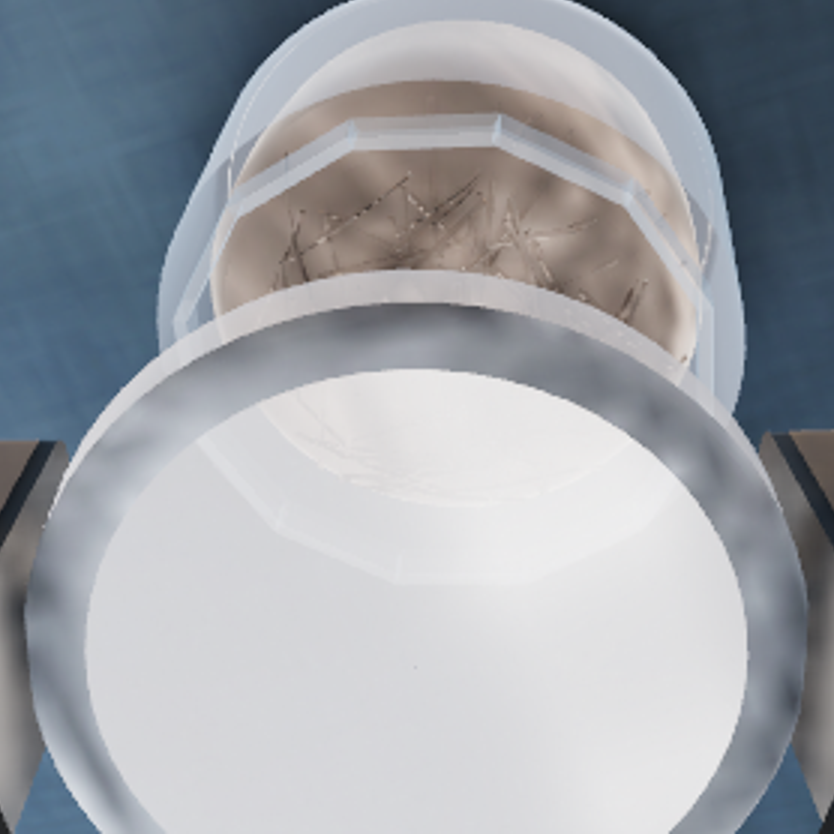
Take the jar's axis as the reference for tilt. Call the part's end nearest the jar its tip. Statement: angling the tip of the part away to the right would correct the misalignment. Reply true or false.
true
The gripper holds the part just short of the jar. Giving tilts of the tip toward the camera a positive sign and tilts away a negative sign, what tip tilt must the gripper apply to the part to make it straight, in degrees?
+8°
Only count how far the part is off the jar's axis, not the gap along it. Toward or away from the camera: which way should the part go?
Away from the camera
